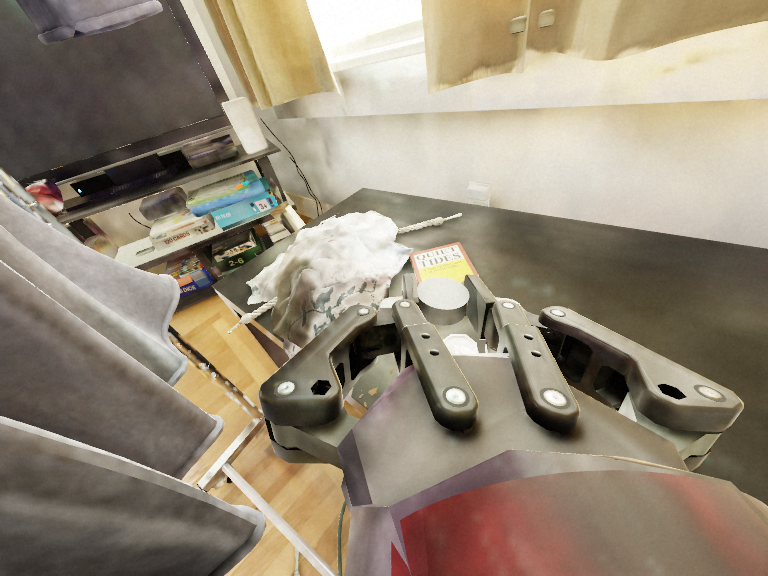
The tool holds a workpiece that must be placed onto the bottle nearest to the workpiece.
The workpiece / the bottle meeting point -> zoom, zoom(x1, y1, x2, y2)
zoom(360, 260, 500, 400)
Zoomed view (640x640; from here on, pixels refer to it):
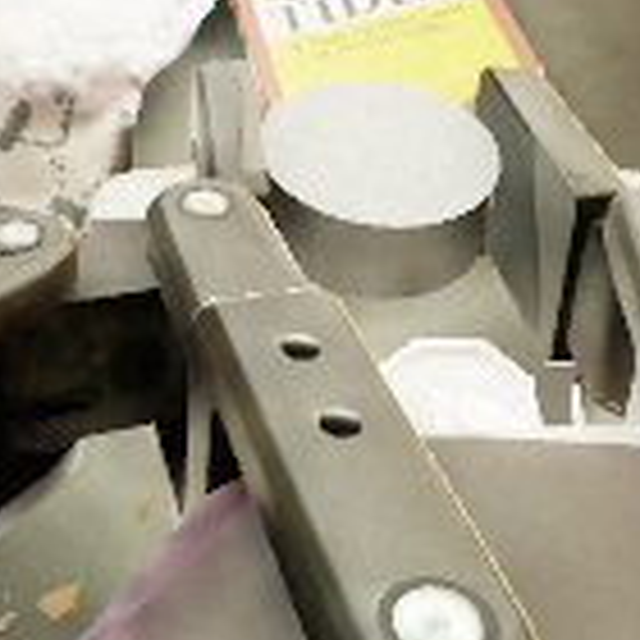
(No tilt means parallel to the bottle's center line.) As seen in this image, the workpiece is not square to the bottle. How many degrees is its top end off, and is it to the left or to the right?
10 degrees, to the right
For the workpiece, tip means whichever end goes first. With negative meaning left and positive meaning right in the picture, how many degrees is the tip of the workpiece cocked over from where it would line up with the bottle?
-10°
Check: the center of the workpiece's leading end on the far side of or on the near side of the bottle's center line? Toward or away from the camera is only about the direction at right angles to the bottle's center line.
Far side
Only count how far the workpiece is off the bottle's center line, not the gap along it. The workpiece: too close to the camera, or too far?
Too far
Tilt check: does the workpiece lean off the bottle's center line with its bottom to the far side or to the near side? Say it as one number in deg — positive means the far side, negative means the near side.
-6
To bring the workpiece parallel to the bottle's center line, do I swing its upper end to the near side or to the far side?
Near side
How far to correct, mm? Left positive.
-9.8 mm
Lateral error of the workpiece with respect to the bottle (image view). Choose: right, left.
Left
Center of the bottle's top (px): (450, 403)
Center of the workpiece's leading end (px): (366, 219)
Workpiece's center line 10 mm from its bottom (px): (375, 159)
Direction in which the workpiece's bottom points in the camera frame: [0.01, 0.79, 0.61]
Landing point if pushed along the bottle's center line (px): (379, 369)
